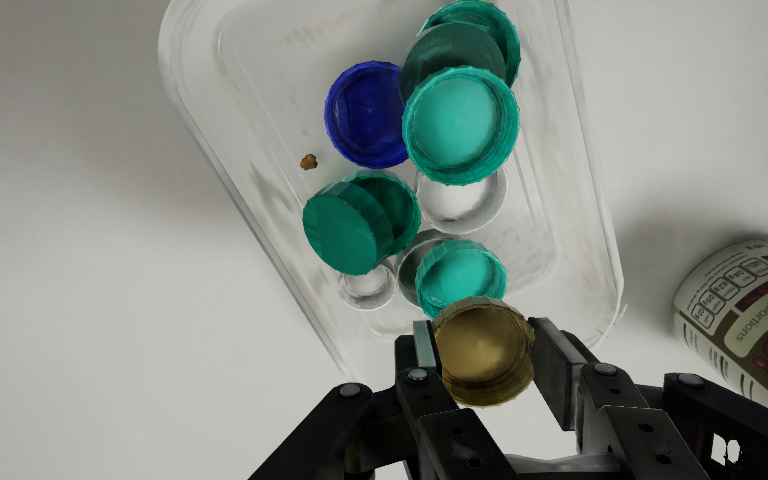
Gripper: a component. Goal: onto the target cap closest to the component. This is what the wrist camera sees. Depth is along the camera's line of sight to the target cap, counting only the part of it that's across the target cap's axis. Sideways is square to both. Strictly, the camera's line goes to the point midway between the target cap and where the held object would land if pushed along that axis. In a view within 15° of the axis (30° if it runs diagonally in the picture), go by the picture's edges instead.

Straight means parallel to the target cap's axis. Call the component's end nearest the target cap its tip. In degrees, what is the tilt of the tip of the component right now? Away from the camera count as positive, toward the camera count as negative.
+15°
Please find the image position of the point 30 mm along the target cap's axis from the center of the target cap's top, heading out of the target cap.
[482, 332]
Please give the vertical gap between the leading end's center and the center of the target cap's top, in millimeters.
32.3 mm
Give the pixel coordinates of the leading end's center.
[476, 343]
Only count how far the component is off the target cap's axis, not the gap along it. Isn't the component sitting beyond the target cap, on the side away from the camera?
Yes
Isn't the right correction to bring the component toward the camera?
Yes
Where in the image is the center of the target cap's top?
[463, 289]
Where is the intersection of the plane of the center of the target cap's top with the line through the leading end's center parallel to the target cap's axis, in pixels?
[457, 295]
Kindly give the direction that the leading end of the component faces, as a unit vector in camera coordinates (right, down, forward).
[0.02, -0.21, 0.98]
